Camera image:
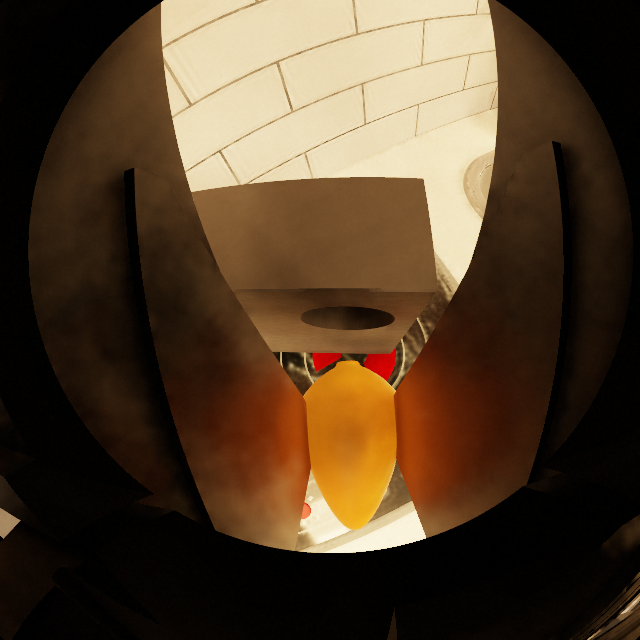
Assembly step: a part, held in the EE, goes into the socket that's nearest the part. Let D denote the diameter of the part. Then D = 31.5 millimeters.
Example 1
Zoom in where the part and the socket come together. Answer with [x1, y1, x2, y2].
[140, 230, 480, 570]
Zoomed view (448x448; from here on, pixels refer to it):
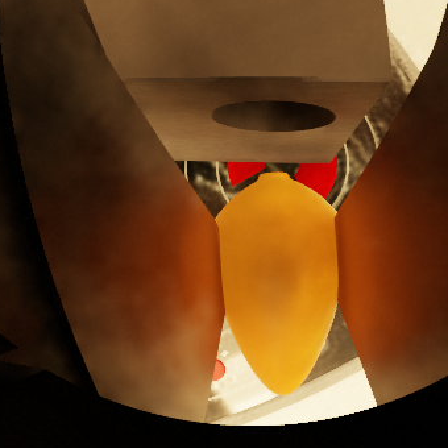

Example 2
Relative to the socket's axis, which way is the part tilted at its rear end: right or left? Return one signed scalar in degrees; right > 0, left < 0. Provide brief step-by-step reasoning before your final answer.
Leading end at x=273, y=172
50 mm back along its center line: x=284, y=369
If it were straight, that would be at x=265, y=369
The difference has a component of 18.8 px right
At about 4.06 px/mm, that's 18.8 / 4.06 = 4.6 mm
Its rear end leans asin(4.6 / 50) = 5° that way, so its leading end points left
=> 5
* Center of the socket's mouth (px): x=273, y=118
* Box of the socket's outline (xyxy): [210, 100, 335, 131]
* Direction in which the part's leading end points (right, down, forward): [-0.05, -0.97, 0.25]
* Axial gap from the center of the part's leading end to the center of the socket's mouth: 14.2 mm
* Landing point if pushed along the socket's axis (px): x=274, y=116
